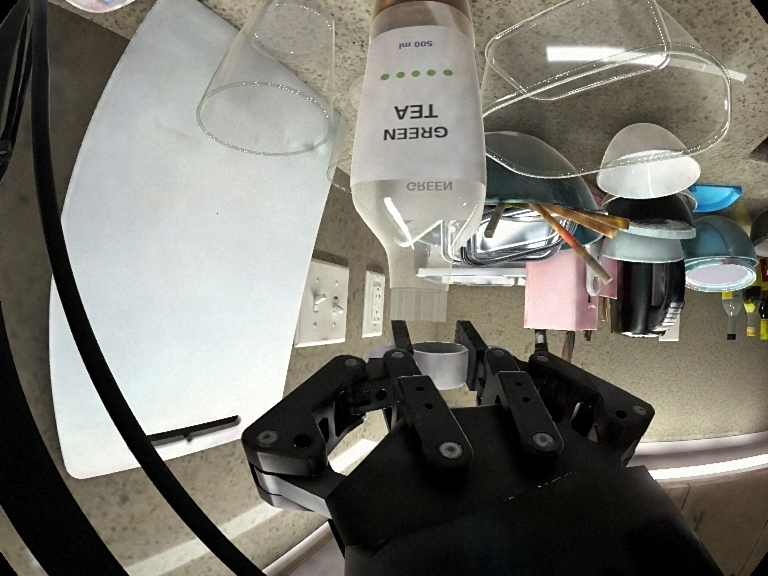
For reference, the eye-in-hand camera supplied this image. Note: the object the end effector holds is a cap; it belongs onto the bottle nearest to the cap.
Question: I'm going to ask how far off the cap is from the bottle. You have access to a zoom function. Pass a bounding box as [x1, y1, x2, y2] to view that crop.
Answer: [370, 280, 550, 460]
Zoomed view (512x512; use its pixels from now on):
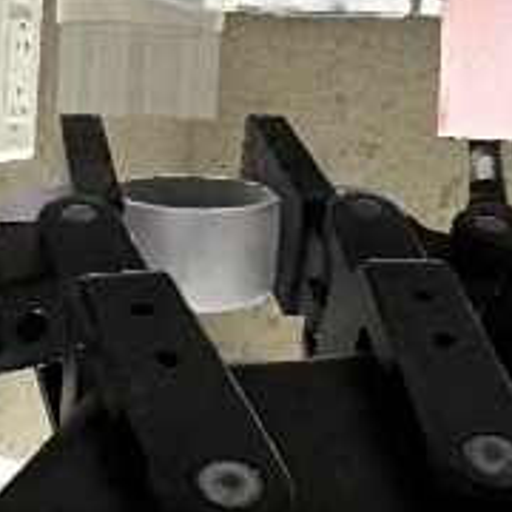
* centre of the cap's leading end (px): (191, 191)
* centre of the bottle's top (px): (134, 115)
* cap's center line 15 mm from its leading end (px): (186, 276)
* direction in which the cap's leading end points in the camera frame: [0.03, -1.00, -0.02]
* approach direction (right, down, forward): [0.06, -1.00, 0.06]
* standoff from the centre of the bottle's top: 12.7 mm
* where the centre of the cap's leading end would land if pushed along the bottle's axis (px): (196, 116)
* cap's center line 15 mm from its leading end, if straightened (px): (185, 278)

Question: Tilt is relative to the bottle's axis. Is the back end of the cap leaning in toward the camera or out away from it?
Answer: away

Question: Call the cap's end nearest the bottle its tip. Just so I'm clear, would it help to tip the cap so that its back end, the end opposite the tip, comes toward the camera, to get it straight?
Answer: Yes
